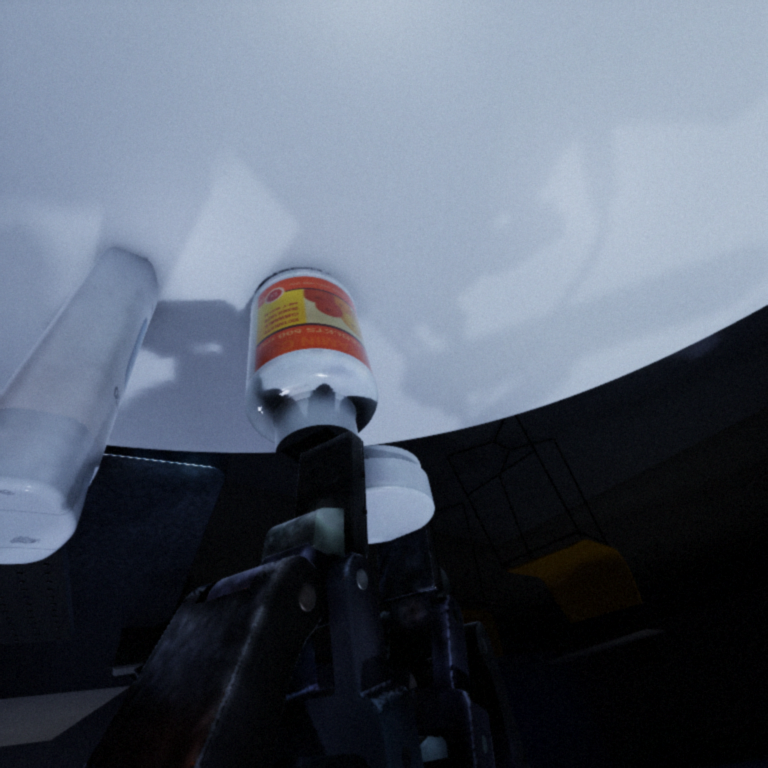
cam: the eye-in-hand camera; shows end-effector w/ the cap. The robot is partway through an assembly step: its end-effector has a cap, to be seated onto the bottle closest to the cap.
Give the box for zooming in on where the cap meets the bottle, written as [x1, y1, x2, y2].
[180, 270, 510, 600]
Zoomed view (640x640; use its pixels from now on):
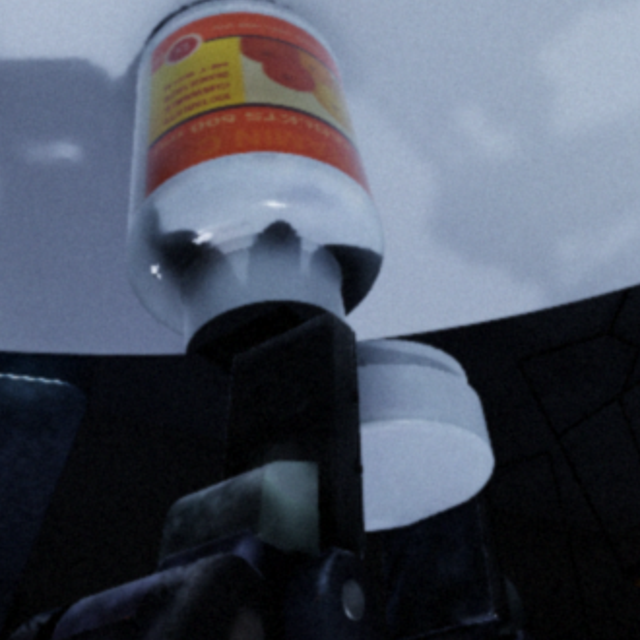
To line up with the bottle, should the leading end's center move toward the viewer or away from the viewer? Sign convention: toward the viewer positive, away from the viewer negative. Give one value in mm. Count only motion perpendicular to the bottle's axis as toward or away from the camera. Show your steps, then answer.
Leading end at (371, 399), bottle at (269, 351)
Gap along the axis ≈ 14.9 mm
Pushed straight on, it lands at (357, 334)
Its miss has a component of 1.7 px toward the viewer
Scale that way ≈ 2.9 px/mm
Offset = 1.7 / 2.9 = 0.6 mm
Final answer: -0.6
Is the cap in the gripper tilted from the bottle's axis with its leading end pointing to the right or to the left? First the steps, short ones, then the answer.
Leading end at (371, 399)
10 mm back along its center line: (376, 448)
If it were straight, that would be at (381, 448)
The difference has a component of 4.5 px to the left
At about 5.65 px/mm, that's 4.5 / 5.65 = 0.8 mm
Its rear end leans asin(0.8 / 10) = 5° that way, so its leading end points to the right
Final answer: right
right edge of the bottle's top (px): (350, 337)
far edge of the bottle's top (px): (279, 394)
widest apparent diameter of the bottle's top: 165 px
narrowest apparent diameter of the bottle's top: 94 px
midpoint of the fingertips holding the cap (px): (368, 388)
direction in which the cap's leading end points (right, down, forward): [-0.13, -0.70, 0.71]
